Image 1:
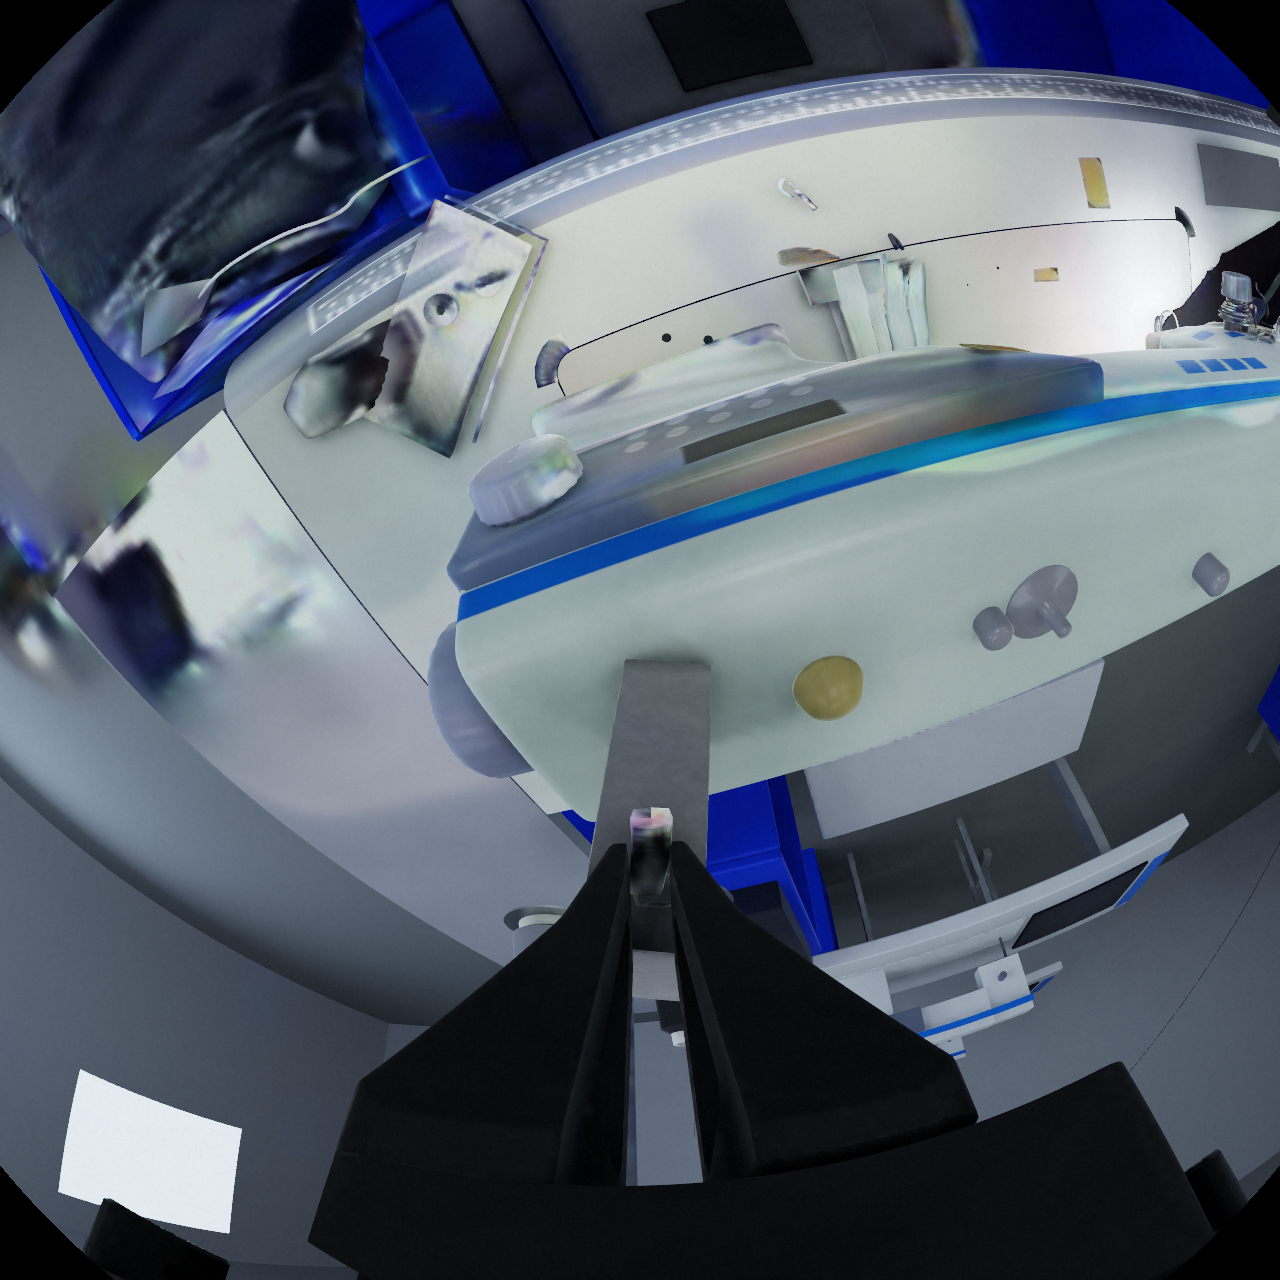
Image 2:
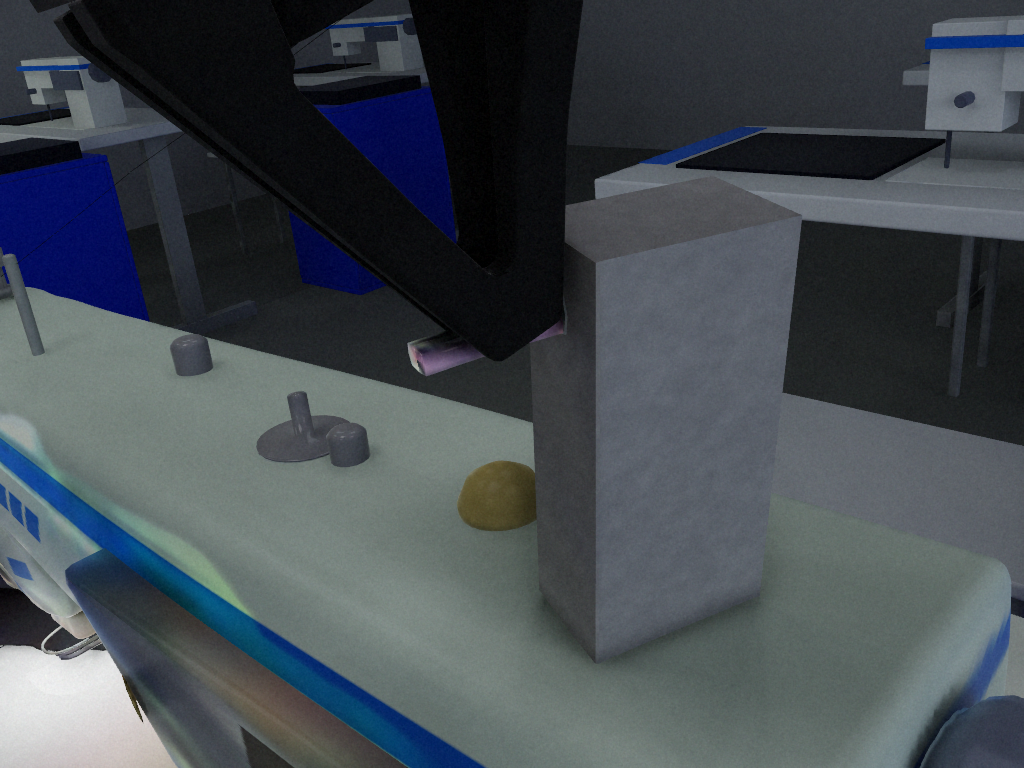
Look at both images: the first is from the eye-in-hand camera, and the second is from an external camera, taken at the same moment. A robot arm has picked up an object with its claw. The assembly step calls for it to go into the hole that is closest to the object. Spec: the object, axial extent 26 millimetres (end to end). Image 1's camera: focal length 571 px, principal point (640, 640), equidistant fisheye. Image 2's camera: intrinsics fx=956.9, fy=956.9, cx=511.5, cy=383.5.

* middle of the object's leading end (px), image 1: (645, 886)
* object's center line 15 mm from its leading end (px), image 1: (648, 850)
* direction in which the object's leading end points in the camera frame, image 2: [0.90, -0.30, 0.33]
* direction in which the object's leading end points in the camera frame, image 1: [-0.03, 0.80, 0.60]
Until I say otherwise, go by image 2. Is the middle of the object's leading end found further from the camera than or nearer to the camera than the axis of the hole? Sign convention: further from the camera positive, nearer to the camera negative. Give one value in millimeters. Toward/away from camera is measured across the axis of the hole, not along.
-2.9
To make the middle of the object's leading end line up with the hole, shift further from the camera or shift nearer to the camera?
further
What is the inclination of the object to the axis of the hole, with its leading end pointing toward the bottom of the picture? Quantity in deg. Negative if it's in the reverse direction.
-3
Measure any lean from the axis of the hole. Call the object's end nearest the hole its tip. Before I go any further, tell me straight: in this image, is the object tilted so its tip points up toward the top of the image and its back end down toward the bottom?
Yes
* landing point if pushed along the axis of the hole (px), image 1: (645, 888)
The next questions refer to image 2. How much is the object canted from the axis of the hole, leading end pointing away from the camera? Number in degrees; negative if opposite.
-1
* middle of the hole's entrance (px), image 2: (551, 308)
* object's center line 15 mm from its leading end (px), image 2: (476, 340)
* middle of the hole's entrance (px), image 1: (660, 890)
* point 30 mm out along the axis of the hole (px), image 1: (671, 817)
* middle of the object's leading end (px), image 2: (554, 316)
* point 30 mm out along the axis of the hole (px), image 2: (390, 347)
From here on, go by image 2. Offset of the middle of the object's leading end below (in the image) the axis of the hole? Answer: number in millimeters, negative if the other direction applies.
1.6
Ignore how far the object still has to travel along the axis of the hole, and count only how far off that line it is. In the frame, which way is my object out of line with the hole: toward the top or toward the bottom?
bottom
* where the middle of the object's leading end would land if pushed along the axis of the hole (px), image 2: (559, 315)
